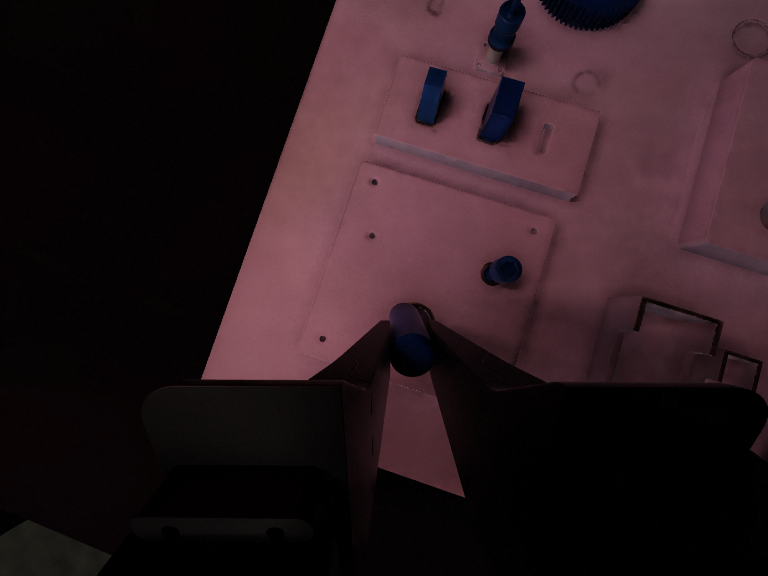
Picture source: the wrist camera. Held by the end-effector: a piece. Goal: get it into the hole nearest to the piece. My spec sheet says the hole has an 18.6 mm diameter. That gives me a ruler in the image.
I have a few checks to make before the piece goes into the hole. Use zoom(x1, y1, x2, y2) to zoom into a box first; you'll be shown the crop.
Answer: zoom(350, 280, 460, 390)
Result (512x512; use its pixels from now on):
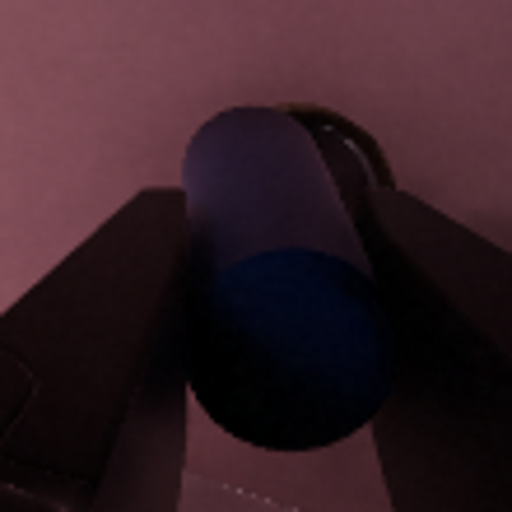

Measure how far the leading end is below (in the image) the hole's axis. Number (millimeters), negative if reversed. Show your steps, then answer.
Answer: Leading end at (251, 172), hole at (300, 203)
Gap along the axis ≈ 3.3 mm
Pushed straight in, it lands at (250, 171)
Its miss has a component of 31.6 px up in the image
Scale that way ≈ 8.81 px/mm
Offset = 31.6 / 8.81 = 3.6 mm
Answer: -3.6

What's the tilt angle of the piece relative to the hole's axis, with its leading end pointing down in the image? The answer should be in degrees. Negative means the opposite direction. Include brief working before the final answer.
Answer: Leading end at (251, 172)
30 mm back along its center line: (272, 264)
If it were straight, that would be at (270, 187)
The difference has a component of 77.5 px down in the image
At about 11.52 px/mm, that's 77.5 / 11.52 = 6.7 mm
Its tail end leans asin(6.7 / 30) = 13° that way, so its leading end points up in the image
Answer: -13
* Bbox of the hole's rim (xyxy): [218, 121, 382, 285]
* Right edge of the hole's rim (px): (382, 203)
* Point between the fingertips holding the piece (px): (256, 245)
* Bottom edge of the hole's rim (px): (300, 286)
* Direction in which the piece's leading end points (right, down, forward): [0.01, -0.16, 0.99]
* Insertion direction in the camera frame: [0.02, 0.07, 1.00]
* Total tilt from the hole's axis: 13°
